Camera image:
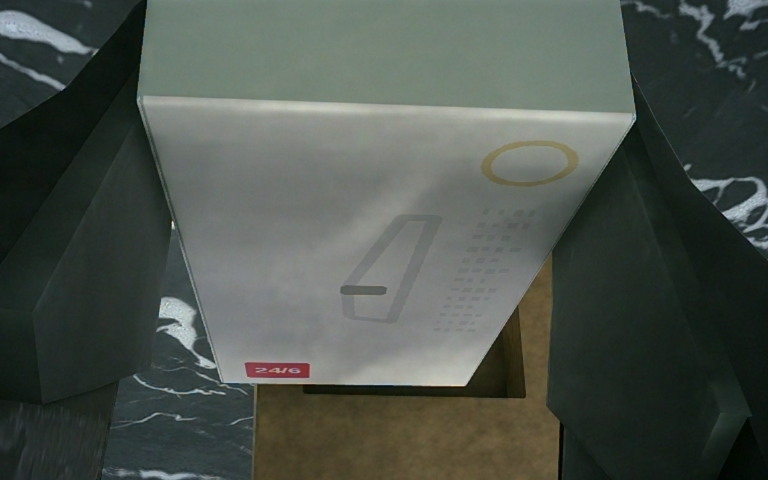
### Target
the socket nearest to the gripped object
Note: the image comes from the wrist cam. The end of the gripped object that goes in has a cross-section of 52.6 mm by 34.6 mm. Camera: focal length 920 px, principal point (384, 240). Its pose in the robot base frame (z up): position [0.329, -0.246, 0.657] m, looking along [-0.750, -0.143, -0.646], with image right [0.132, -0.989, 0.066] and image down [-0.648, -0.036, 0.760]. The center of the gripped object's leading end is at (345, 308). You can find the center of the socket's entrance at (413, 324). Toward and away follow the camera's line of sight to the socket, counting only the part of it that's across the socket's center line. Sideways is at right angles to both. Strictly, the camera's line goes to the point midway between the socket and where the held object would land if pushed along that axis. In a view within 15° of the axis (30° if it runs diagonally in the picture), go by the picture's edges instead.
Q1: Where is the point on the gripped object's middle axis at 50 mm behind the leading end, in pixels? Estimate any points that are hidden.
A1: (357, 211)

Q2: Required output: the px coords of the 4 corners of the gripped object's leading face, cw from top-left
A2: (229, 234), (459, 239), (466, 386), (220, 384)

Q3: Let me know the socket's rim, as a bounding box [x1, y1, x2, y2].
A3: [302, 253, 526, 398]

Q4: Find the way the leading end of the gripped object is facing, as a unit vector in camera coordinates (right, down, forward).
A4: [-0.08, 0.40, 0.91]

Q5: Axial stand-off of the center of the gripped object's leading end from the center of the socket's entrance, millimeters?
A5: 17 mm

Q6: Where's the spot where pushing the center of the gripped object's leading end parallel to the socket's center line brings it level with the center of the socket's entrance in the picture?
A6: (337, 333)

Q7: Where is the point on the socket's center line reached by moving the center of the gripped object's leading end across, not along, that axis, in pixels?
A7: (427, 299)

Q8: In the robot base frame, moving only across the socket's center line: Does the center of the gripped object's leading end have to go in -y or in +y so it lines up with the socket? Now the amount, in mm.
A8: -y, 19 mm

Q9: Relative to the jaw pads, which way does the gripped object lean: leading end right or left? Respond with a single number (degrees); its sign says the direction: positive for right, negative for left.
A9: +1

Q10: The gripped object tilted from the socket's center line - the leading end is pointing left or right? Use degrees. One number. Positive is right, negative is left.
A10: +3

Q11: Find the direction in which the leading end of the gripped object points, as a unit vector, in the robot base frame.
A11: [-0.95, -0.07, -0.29]

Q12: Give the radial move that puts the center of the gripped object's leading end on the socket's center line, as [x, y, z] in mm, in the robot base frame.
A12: [0.8, -18.5, -2.6]

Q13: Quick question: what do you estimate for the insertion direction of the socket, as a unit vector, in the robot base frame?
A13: [-0.96, 0.00, -0.28]

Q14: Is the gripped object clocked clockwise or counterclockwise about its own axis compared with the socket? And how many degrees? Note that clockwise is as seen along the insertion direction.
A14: 0°

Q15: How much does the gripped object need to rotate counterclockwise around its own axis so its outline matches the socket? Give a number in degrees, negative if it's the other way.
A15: 0

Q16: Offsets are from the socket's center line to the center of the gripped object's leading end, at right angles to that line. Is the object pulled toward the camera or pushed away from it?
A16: pulled

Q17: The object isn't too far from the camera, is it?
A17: No, it isn't.

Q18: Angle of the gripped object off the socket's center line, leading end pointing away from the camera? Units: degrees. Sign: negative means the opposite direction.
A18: +2

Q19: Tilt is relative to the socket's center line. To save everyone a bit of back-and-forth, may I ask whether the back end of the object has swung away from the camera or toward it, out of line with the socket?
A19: Toward
